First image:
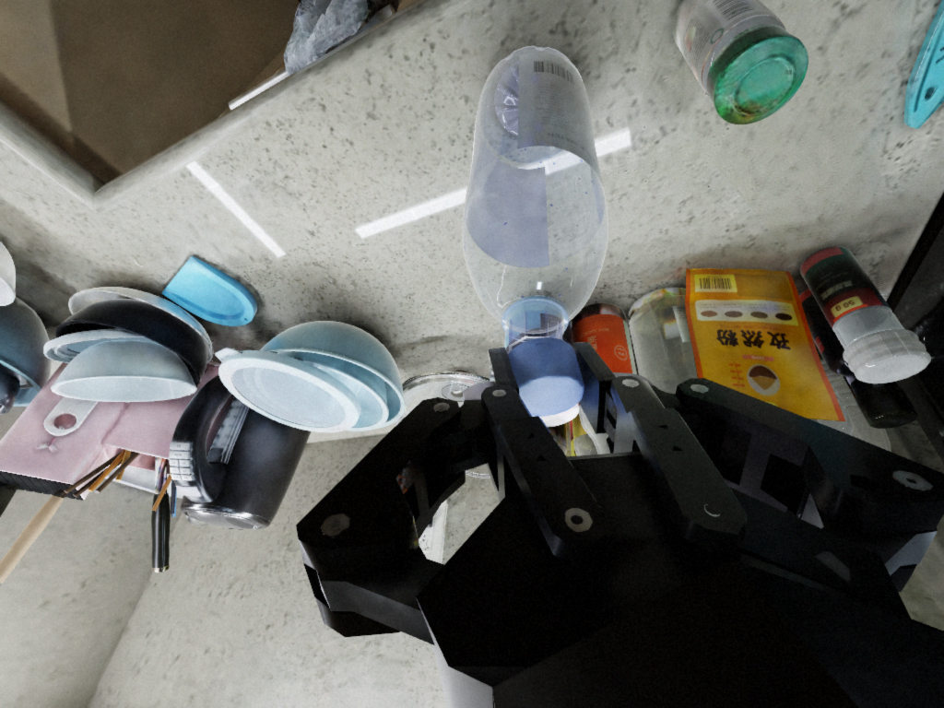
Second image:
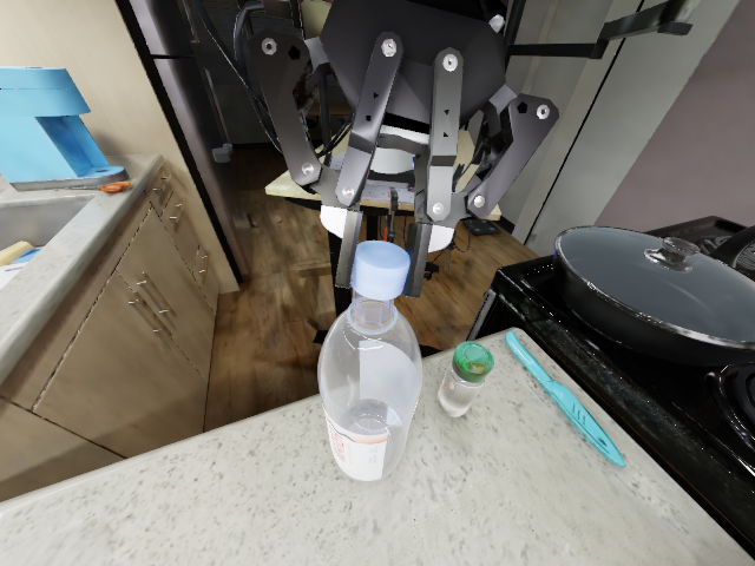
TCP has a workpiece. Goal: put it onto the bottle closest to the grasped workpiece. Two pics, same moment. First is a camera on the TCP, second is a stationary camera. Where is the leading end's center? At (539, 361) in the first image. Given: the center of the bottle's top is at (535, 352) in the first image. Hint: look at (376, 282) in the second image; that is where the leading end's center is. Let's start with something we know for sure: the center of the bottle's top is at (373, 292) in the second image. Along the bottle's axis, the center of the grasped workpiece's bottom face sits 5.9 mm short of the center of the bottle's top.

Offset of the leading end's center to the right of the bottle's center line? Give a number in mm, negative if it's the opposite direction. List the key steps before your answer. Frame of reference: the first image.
Leading end at (539, 361), bottle at (535, 352)
Gap along the axis ≈ 5.9 mm
Pushed straight on, it lands at (539, 350)
Its miss has a component of 4.5 px right
Scale that way ≈ 2.33 px/mm
Offset = 4.5 / 2.33 = 1.9 mm
Final answer: 1.9
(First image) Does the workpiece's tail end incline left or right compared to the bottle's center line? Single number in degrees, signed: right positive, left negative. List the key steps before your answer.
Leading end at (539, 361)
10 mm back along its center line: (543, 380)
If it were straight, that would be at (540, 381)
The difference has a component of 3.6 px right
At about 2.49 px/mm, that's 3.6 / 2.49 = 1.4 mm
Its tail end leans asin(1.4 / 10) = 8° that way, so its leading end points left
Final answer: 8
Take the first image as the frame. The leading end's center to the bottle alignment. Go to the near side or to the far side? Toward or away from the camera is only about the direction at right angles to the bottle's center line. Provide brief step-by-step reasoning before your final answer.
The first image: leading end at (539, 361), bottle at (535, 352)
The second image: leading end at (376, 282), bottle at (373, 292)
Let g be the gap along the axis, d the offset away from the first image's camera, and s the offset to the right in the first image
s ≈ 1.9 mm
In the first image it looks 3.7 mm out along the axis: 0.81 g + 0.59 d = 3.7
In the second image it looks 5.6 mm out along the axis: 0.73 g - 0.68 d + 0.07 s = 5.6
Solving: g = 5.8 mm, d = -1.8 mm
Final answer: far side
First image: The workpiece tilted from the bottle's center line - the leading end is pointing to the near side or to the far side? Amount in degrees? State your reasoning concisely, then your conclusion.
If it were straight, the workpiece would be seen about 55° from end-on
It's seen about 52° from end-on
Its tail end leans 55 - 52 = 3° to the near side, so its leading end points to the far side
Final answer: 3 deg to the far side
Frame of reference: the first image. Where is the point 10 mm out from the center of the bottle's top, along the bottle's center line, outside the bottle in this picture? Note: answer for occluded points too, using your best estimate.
(535, 372)
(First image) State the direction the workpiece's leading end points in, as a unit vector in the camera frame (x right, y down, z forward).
[-0.06, -0.76, 0.65]
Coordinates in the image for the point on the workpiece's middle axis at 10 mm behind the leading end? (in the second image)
(379, 267)
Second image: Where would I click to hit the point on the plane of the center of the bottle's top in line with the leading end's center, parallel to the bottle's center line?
(376, 290)
